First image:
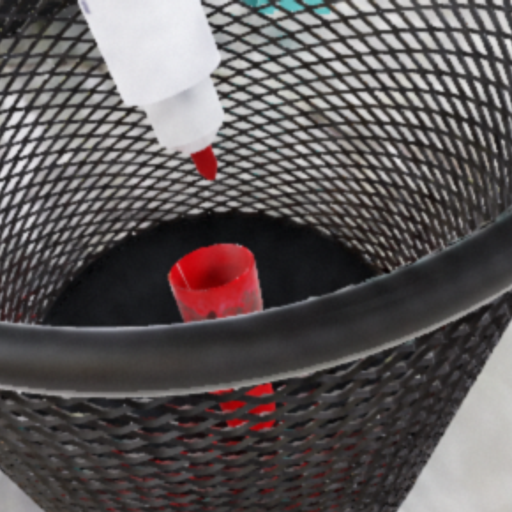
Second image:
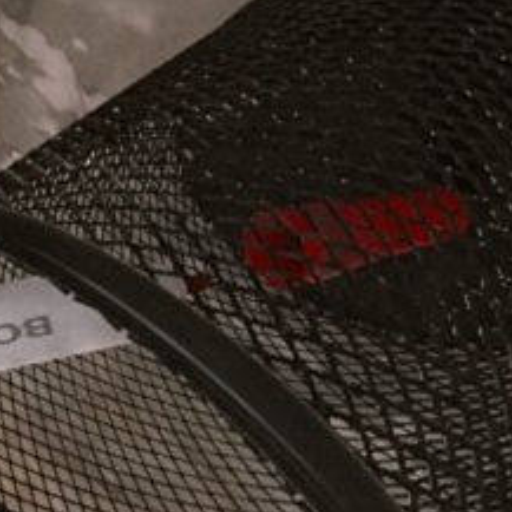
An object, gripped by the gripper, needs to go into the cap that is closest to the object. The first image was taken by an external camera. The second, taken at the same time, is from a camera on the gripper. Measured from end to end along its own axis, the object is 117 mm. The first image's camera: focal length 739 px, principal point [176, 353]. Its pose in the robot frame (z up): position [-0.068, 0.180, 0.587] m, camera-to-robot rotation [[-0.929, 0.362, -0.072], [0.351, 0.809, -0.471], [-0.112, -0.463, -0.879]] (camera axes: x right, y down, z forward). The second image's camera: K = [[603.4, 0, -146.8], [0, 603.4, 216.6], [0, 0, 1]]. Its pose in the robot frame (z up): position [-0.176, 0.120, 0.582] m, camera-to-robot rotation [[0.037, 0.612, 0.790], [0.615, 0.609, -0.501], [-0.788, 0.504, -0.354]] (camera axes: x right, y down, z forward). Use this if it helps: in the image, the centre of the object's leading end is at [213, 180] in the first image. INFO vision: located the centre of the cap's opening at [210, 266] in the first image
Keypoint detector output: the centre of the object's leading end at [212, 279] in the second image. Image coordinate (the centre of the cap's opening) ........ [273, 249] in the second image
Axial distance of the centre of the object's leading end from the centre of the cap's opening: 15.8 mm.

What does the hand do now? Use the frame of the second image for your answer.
Tilt the object's tail end 8° toward the viewer, pivoting on its leading end. Move the object 2.8 mm toward the top of the picture and 4.4 mm away from the viewer. Then slide it straight in.
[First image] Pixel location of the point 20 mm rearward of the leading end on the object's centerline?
[156, 43]
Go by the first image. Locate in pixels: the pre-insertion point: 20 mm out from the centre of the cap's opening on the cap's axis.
[178, 149]
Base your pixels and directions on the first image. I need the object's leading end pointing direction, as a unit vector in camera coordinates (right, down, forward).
[0.39, 0.74, 0.55]
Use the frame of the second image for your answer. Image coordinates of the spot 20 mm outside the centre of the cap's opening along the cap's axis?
[168, 271]
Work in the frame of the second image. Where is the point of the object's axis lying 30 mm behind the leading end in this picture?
[34, 319]
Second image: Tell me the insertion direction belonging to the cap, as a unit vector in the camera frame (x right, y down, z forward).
[0.98, -0.19, 0.10]
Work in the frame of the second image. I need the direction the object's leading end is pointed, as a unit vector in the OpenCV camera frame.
[0.97, -0.23, -0.03]
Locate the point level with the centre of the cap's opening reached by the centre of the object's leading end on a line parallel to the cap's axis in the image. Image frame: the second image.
[298, 261]
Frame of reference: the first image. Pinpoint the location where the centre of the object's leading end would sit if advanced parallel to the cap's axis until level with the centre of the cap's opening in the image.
[236, 272]
